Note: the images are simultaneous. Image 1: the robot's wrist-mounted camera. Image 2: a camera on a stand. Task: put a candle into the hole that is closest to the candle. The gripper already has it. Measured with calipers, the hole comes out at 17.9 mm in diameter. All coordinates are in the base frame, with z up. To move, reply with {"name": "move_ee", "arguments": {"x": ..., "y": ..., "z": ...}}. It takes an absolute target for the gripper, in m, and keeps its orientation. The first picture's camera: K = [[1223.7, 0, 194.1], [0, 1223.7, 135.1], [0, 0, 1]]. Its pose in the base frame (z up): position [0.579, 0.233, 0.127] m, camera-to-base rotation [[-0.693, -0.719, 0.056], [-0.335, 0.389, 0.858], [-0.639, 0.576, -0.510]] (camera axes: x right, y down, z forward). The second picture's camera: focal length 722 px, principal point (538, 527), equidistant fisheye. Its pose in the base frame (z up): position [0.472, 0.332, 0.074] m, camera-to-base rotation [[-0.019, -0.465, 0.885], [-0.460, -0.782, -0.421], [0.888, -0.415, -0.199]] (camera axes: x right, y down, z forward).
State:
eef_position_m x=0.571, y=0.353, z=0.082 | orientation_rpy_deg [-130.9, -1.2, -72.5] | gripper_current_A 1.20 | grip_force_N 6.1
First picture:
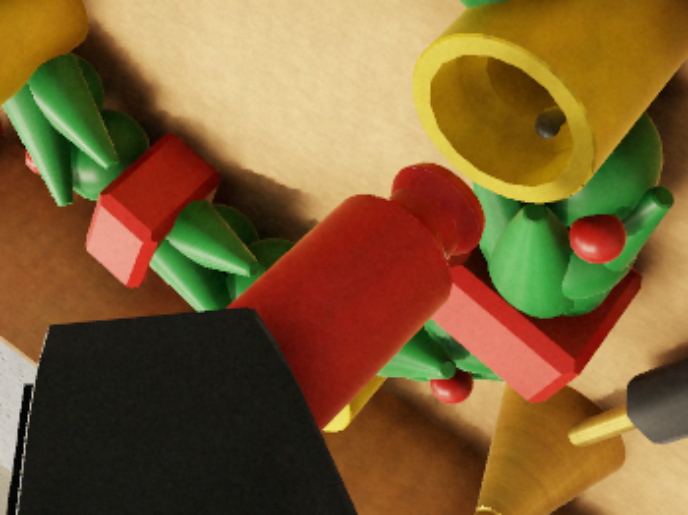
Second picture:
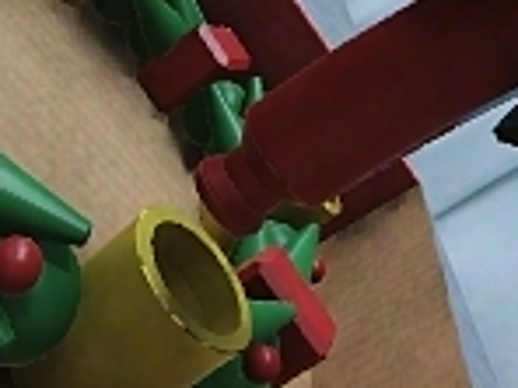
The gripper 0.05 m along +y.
{"name": "move_ee", "arguments": {"x": 0.571, "y": 0.403, "z": 0.082}}
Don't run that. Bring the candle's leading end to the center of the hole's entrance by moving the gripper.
{"name": "move_ee", "arguments": {"x": 0.573, "y": 0.347, "z": 0.073}}
